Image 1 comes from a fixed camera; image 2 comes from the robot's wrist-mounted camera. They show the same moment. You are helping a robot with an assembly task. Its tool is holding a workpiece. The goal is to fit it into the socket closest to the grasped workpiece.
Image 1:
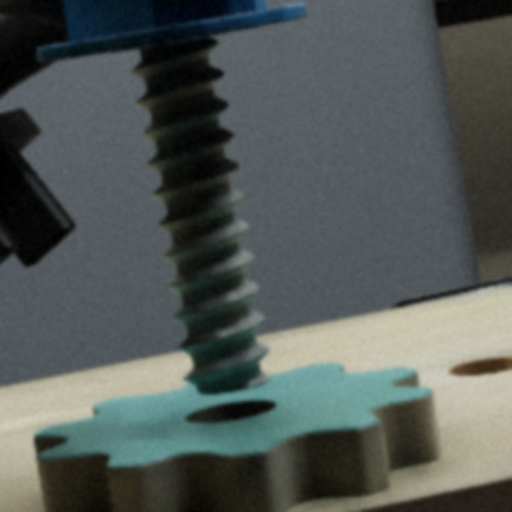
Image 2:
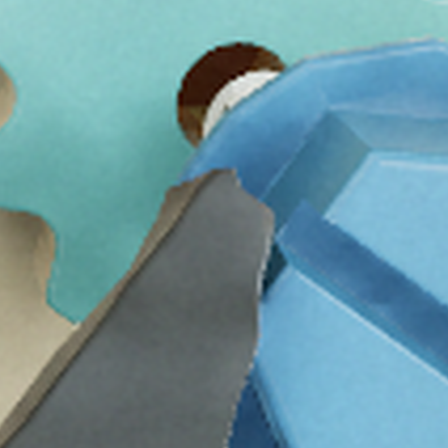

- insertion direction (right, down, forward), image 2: [-0.25, -0.14, 0.96]
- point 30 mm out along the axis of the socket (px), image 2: (325, 206)
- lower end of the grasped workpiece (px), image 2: (258, 122)
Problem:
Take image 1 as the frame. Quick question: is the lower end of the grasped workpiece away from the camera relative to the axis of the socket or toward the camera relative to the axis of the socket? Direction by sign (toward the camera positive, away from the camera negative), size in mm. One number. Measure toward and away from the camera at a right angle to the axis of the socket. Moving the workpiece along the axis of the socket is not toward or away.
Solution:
1.6
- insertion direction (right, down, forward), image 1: [0.16, 0.97, 0.17]
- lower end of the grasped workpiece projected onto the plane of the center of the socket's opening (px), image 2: (250, 113)
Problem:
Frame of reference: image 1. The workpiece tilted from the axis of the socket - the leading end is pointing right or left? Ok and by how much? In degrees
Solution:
right, 1°
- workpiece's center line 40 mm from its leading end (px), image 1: (181, 83)
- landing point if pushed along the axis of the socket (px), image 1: (236, 412)
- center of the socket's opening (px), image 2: (236, 103)
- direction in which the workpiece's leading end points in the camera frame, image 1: [0.17, 0.98, 0.09]
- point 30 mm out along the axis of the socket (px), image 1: (194, 185)
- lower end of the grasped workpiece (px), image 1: (232, 388)
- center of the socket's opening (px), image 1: (230, 411)
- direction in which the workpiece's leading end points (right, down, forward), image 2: [-0.20, -0.07, 0.98]
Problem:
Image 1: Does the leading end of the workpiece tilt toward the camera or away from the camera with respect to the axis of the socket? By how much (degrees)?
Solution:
toward, 4°
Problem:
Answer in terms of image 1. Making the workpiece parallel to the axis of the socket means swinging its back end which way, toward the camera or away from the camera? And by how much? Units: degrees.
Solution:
toward, 4°
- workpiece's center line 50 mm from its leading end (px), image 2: (410, 292)
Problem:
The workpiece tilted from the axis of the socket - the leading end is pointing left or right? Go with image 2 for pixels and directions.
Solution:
right
